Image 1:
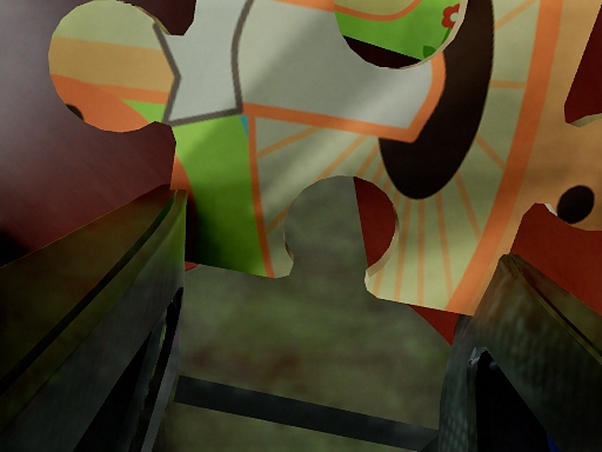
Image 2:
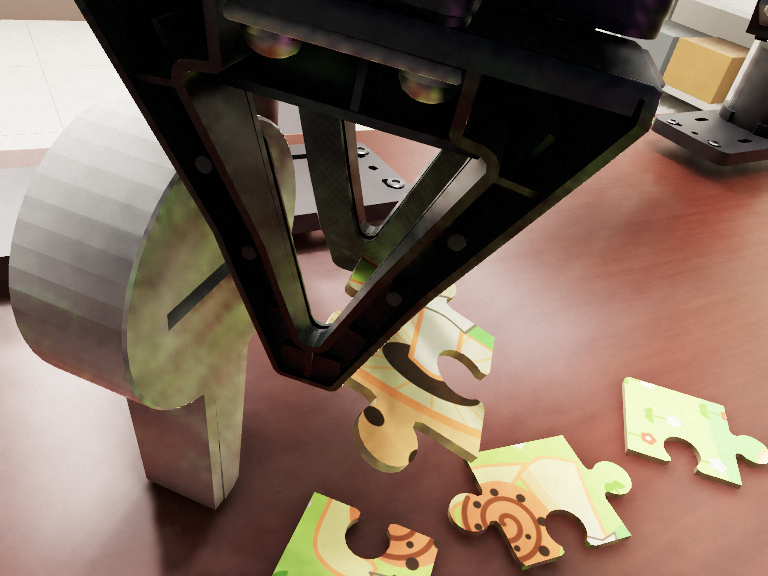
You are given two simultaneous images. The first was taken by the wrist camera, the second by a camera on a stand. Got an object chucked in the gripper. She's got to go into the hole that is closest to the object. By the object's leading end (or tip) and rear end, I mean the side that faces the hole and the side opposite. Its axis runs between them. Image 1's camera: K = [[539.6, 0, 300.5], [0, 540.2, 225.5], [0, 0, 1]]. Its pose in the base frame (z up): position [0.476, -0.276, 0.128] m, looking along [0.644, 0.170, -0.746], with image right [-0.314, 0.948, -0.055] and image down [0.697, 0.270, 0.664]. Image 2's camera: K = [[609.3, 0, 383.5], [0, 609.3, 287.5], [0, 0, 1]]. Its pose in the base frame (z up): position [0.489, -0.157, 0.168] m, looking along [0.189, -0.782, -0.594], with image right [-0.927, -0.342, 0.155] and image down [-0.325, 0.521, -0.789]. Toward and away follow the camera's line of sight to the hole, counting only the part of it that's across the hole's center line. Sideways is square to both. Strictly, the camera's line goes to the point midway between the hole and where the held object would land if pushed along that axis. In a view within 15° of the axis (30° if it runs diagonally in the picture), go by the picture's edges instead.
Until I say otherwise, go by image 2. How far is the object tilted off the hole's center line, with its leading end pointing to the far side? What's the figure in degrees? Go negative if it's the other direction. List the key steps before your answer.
If it were straight, the object would be seen about 75° from end-on
It's seen about 95° from end-on
Its rear end leans 95 - 75 = 20° to the far side, so its leading end points to the near side
Final answer: -20

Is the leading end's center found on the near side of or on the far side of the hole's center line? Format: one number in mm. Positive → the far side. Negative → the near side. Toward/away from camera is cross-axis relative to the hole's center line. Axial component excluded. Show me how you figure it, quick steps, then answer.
Image 2: leading end at (339, 299), hole at (227, 267)
Image 1: leading end at (326, 283), hole at (316, 417)
Let g be the gap along the axis, d the offset away from image 2's camera, and s the offset downward in image 2
s ≈ -1.7 mm
In image 2 it looks 25.4 mm out along the axis: 0.91 g + 0.42 d = 25.4
In image 1 it looks -8.4 mm across the axis (right is positive): -0.98 d + 0.18 s = -8.4
Solving: g = 24.1 mm, d = 8.3 mm
Final answer: 8.3

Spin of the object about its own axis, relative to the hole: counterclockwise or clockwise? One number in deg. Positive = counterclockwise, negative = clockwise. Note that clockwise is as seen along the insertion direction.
-3

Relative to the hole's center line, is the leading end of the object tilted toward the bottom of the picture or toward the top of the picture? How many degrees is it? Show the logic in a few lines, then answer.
Leading end at (339, 299)
30 mm back along its center line: (447, 369)
If it were straight, that would be at (465, 344)
The difference has a component of 30.2 px toward the bottom of the picture
At about 4.46 px/mm, that's 30.2 / 4.46 = 6.8 mm
Its rear end leans asin(6.8 / 30) = 13° that way, so its leading end points toward the top of the picture
Final answer: 13° up
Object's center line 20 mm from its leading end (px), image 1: (366, 125)
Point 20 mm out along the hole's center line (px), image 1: (369, 342)
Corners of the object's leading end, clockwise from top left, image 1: (165, 248), (478, 308), (484, 318), (160, 256)
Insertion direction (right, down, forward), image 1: [-0.31, 0.70, 0.64]
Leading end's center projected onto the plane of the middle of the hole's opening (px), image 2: (244, 265)
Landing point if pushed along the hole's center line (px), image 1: (271, 383)

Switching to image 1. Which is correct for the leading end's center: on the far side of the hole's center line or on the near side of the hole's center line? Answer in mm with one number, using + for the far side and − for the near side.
0.5

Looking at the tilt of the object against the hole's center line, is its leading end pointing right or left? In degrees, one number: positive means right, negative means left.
15

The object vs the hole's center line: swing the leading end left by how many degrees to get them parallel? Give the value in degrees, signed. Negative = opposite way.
15
